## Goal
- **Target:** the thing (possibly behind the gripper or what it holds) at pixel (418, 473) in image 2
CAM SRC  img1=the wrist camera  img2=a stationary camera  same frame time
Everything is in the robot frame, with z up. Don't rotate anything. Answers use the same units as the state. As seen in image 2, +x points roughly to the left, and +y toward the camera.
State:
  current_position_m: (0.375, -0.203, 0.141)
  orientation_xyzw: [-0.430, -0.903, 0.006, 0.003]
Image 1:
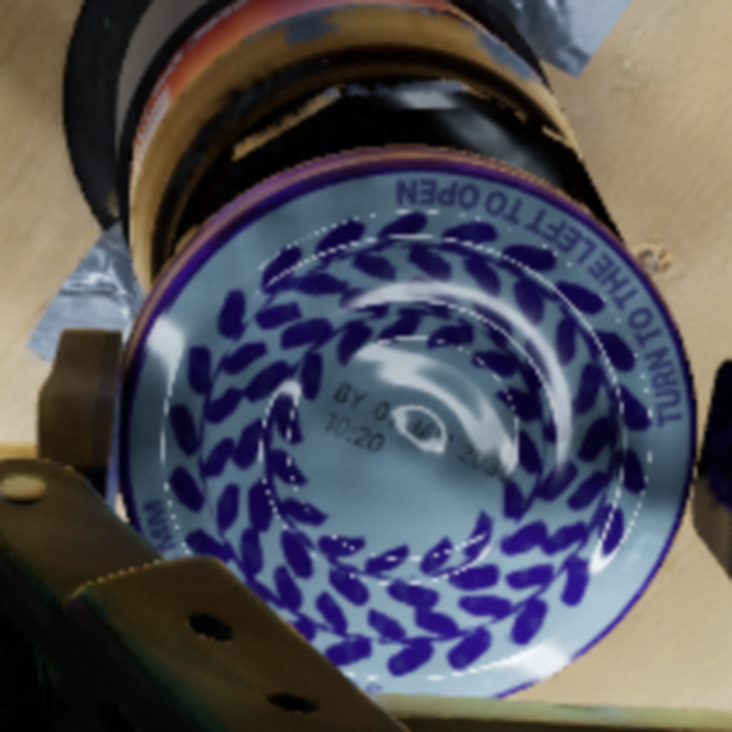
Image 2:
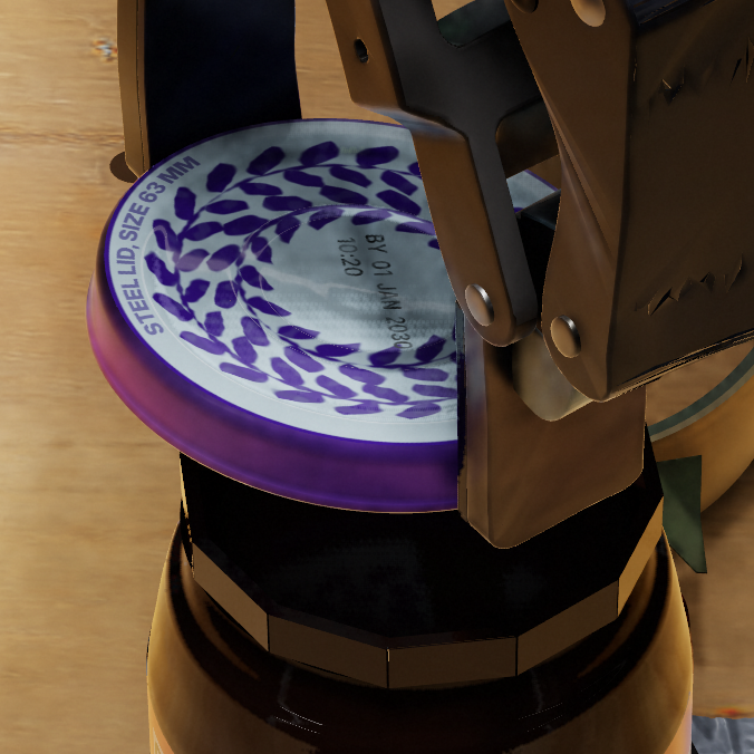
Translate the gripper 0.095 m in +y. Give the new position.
(0.375, -0.108, 0.141)
